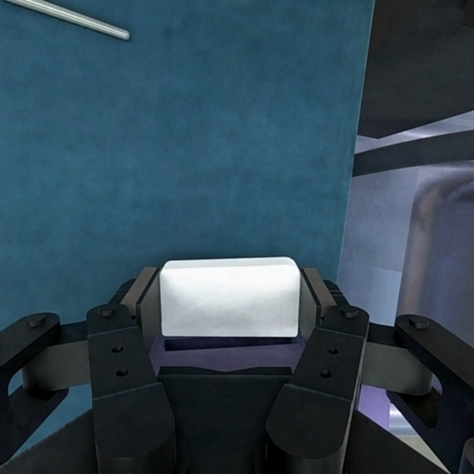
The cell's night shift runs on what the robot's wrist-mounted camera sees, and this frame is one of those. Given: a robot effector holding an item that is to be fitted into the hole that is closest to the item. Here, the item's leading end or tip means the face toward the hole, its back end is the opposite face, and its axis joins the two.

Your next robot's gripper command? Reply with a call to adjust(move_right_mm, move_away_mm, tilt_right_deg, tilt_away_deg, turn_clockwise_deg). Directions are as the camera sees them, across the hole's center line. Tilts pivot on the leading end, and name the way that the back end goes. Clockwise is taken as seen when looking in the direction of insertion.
adjust(0.3, 0.6, -1, 8, -7)
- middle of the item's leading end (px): [230, 330]
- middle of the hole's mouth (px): [230, 341]
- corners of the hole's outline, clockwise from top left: [164, 339], [291, 332], [299, 343], [162, 351]
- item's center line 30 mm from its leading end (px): [230, 263]
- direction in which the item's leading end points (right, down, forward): [-0.01, 0.97, 0.25]
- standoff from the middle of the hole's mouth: 5 mm
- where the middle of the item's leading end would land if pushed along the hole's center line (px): [230, 342]
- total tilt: 8°
